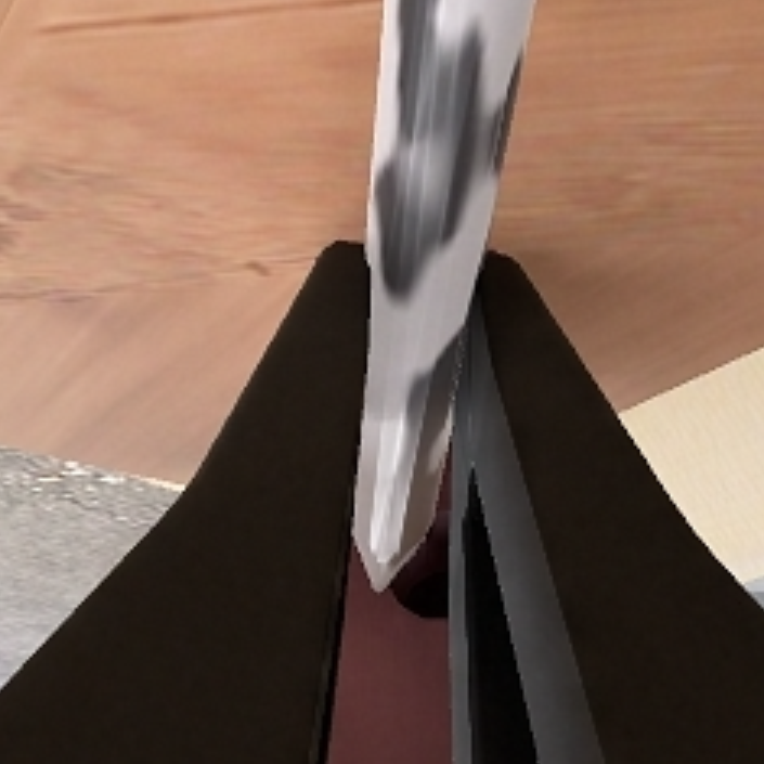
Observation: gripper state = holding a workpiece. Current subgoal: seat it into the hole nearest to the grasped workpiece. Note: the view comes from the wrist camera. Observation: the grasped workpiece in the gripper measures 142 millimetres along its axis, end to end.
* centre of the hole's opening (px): [435, 563]
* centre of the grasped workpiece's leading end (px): [378, 587]
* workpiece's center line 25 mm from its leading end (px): [396, 455]
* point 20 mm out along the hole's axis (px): [423, 504]
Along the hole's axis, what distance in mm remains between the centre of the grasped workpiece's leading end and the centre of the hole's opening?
Hard to tell from nearly end-on: roughly 0 to 8 mm. A look from the side would settle it.
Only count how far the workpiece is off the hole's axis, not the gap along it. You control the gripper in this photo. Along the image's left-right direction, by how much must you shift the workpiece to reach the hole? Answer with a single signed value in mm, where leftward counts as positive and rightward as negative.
-5.5 mm
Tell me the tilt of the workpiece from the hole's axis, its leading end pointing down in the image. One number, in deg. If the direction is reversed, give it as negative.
10.6
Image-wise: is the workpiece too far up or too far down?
Too far down
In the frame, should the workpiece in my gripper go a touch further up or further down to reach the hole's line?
up
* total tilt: 13.9°
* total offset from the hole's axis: 6.3 mm
